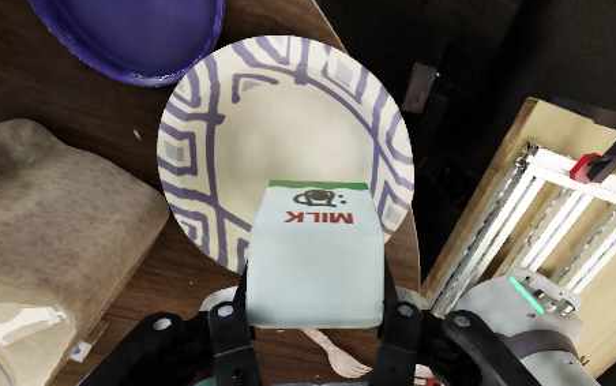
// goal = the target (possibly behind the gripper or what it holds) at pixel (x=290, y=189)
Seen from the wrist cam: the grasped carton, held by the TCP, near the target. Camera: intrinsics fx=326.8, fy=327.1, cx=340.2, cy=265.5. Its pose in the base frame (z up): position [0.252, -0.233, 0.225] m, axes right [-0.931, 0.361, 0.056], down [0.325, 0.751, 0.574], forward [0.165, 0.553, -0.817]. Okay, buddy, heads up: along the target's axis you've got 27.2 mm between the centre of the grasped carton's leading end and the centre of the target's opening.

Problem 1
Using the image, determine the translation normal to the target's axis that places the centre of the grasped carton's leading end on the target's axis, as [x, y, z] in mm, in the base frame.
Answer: [12.0, -14.9, 0.0]
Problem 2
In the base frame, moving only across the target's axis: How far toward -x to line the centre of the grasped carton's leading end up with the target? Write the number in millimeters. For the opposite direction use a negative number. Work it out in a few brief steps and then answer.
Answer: Move to the right ≈ -17.8 mm, along [-0.87, 0.49, 0.00]
Move away from the viewer ≈ -7.1 mm, along [0.49, 0.87, 0.00]
x: -17.8 × -0.87 + -7.1 × 0.49 = 12.0 mm
Answer: -12.0
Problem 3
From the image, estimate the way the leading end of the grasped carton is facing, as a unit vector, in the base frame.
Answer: [-0.01, -0.01, -1.00]
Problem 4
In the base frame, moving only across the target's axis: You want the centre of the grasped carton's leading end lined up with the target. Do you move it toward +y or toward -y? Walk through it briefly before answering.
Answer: Move to the right ≈ -17.8 mm, along [-0.87, 0.49, 0.00]
Move away from the viewer ≈ -7.1 mm, along [0.49, 0.87, 0.00]
y: -17.8 × 0.49 + -7.1 × 0.87 = -14.9 mm
Answer: -y
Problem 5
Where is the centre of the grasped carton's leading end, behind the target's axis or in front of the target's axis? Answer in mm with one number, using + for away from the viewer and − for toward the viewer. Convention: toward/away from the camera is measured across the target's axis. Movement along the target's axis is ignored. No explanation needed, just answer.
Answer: 7.1
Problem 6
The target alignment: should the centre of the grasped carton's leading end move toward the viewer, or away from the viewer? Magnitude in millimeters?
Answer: 7.1 mm toward
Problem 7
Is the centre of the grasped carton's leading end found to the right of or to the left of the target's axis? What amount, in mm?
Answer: 17.8 mm right
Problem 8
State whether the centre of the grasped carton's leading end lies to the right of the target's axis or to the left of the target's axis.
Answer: Right
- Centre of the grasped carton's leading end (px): [318, 223]
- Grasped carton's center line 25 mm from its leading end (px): [317, 247]
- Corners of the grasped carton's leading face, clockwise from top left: [269, 178], [367, 182], [358, 261], [274, 259]
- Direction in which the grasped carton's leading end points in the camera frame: [-0.05, -0.58, 0.81]
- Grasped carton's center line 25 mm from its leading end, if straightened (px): [318, 247]
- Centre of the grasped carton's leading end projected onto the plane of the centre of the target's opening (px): [318, 203]
